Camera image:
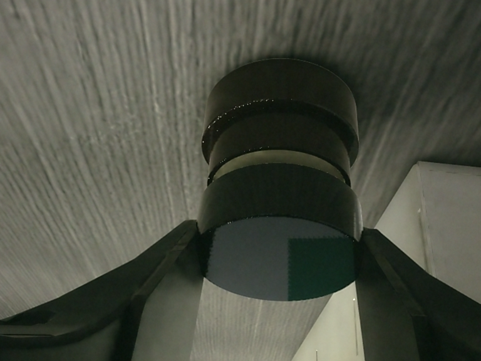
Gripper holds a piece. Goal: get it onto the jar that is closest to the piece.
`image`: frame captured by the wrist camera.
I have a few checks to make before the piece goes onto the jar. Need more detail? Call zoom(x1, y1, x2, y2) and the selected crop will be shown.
zoom(80, 50, 380, 350)
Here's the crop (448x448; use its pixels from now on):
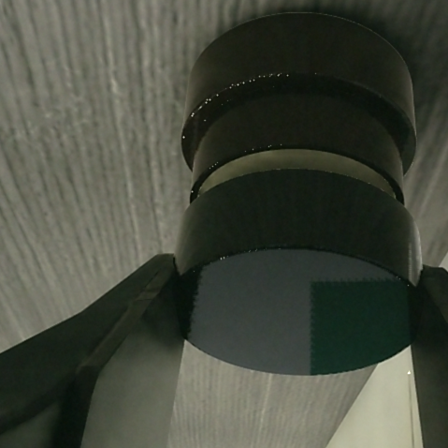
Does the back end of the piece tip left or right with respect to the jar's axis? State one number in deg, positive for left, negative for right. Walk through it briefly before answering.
Leading end at x=297, y=245
10 mm back along its center line: x=295, y=291
If it were straight, that would be at x=295, y=293
The difference has a component of 0.3 px left
At about 5.59 px/mm, that's 0.3 / 5.59 = 0.1 mm
Its back end leans asin(0.1 / 10) = 1° that way, so its leading end points right
Answer: +1
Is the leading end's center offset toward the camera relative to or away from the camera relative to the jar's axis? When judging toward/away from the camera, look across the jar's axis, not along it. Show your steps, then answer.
Leading end at x=297, y=245, jar at x=295, y=210
Gap along the axis ≈ 5.3 mm
Pushed straight on, it lands at x=297, y=221
Its miss has a component of 11.6 px away from the camera
Scale that way ≈ 2.86 px/mm
Offset = 11.6 / 2.86 = 4.1 mm
Answer: away
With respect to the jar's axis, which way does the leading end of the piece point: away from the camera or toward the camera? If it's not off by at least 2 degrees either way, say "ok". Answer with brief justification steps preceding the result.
Leading end at x=297, y=245
10 mm back along its center line: x=295, y=291
If it were straight, that would be at x=295, y=293
The difference has a component of 1.8 px toward the camera
At about 2.56 px/mm, that's 1.8 / 2.56 = 0.7 mm
Its back end leans asin(0.7 / 10) = 4° that way, so its leading end points away from the camera
Answer: away
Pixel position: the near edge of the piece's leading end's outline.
x=299, y=167
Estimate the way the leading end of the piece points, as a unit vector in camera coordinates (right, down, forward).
[0.07, -0.78, 0.62]
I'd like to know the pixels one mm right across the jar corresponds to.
5.4
